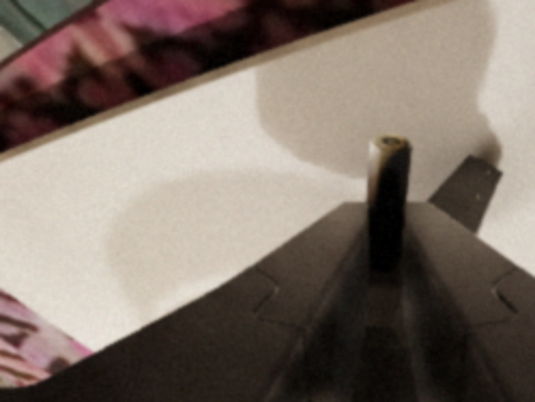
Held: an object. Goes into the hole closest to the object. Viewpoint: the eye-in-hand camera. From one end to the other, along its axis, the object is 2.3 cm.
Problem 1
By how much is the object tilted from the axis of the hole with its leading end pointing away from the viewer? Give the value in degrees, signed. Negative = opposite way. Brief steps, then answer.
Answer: Leading end at (380, 264)
20 mm back along its center line: (389, 159)
If it were straight, that would be at (398, 191)
The difference has a component of 34.9 px away from the viewer
At about 5.14 px/mm, that's 34.9 / 5.14 = 6.8 mm
Its back end leans asin(6.8 / 20) = 20° that way, so its leading end points toward the viewer
So: -20

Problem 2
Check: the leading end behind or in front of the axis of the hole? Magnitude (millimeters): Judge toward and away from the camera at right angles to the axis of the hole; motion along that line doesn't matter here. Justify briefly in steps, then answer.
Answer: Leading end at (380, 264), hole at (384, 315)
Gap along the axis ≈ 6.0 mm
Pushed straight in, it lands at (376, 282)
Its miss has a component of 29.2 px away from the viewer
Scale that way ≈ 5.02 px/mm
Offset = 29.2 / 5.02 = 5.8 mm
So: Behind, 5.8 mm

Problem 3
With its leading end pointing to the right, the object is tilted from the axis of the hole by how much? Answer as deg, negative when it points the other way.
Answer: 7

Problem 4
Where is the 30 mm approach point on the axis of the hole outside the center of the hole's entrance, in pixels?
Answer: (412, 210)

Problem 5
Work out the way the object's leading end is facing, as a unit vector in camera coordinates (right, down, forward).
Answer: [-0.08, 0.85, 0.51]
